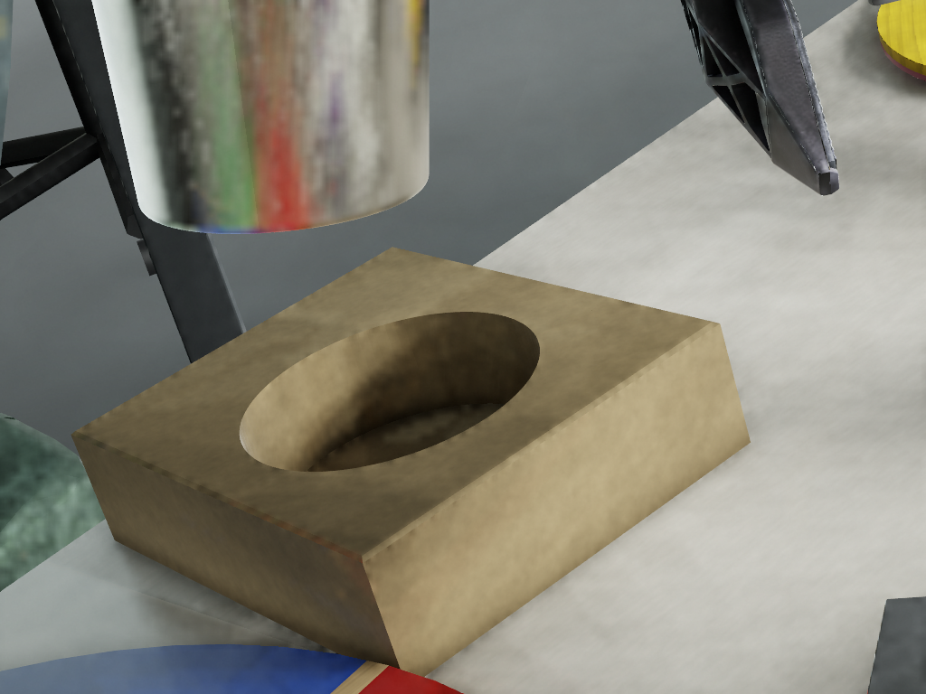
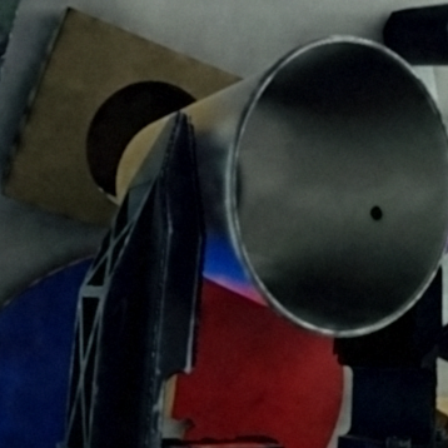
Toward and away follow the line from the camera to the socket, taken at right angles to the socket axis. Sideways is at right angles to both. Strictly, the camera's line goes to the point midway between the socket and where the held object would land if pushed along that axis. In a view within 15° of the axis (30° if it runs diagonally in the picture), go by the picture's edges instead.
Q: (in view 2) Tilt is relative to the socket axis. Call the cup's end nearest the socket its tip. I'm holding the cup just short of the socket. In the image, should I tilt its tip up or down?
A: Up
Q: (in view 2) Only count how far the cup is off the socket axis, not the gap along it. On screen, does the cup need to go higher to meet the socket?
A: Yes
